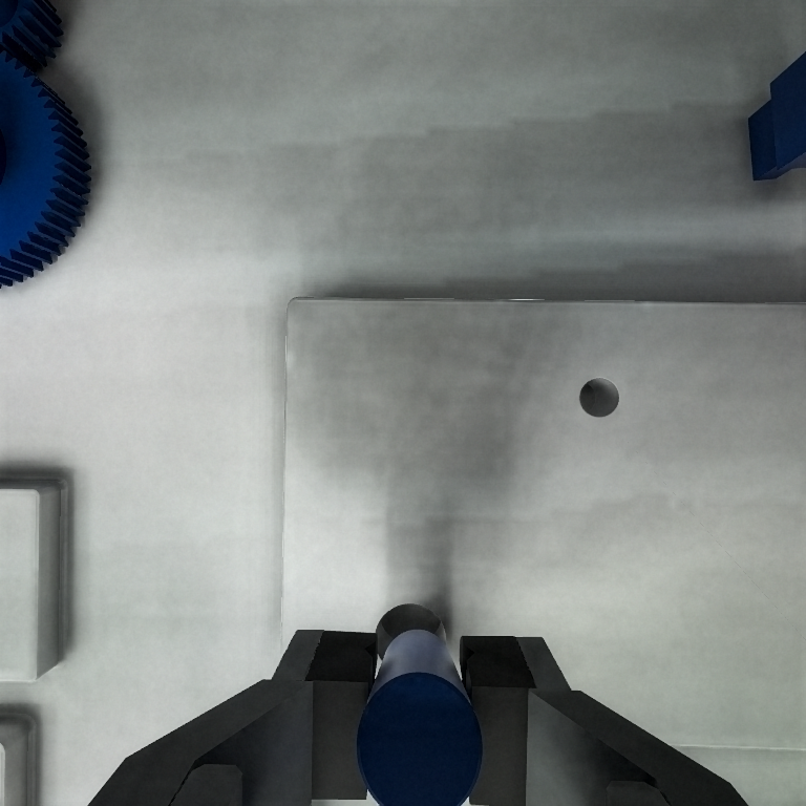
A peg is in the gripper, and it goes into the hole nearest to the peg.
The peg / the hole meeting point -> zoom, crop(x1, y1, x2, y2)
crop(230, 466, 570, 806)
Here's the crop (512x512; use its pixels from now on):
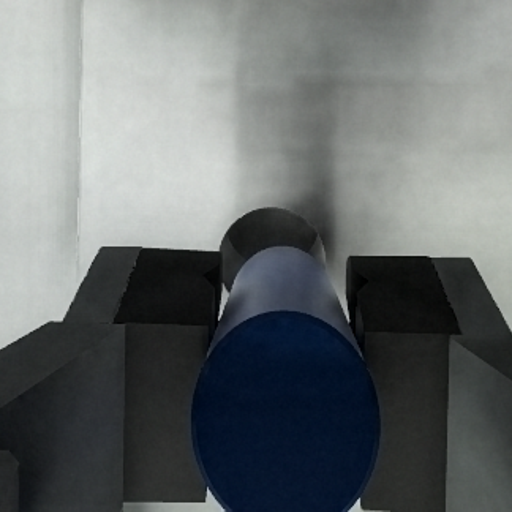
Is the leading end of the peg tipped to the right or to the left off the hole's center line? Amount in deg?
0°
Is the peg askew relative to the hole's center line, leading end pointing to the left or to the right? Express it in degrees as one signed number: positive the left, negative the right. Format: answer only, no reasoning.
0
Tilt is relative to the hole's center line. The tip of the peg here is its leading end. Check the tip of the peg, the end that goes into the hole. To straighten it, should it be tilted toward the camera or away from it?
Toward the camera
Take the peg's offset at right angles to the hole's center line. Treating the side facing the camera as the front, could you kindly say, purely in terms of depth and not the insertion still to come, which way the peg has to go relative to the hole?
Toward the front
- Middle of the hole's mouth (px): (271, 261)
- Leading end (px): (282, 304)
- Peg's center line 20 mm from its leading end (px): (283, 336)
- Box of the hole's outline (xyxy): [219, 209, 323, 314]
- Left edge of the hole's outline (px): (218, 260)
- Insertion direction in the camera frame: [0.02, 0.00, 1.00]
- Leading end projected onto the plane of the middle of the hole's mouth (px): (282, 286)
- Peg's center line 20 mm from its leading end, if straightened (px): (284, 400)
